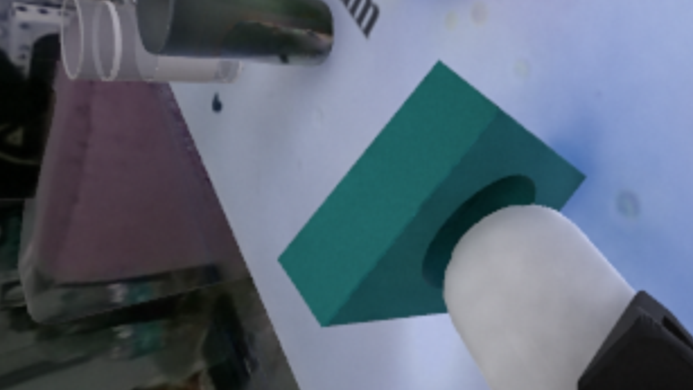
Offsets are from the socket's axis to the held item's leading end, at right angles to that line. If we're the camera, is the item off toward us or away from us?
toward us

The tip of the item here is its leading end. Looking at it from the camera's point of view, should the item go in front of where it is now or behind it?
behind

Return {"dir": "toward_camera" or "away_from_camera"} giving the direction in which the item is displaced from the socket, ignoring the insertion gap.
{"dir": "toward_camera"}

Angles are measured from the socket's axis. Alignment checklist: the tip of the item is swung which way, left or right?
right

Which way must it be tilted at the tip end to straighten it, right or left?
left

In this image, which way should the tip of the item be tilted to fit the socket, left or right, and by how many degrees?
Left, 8 degrees
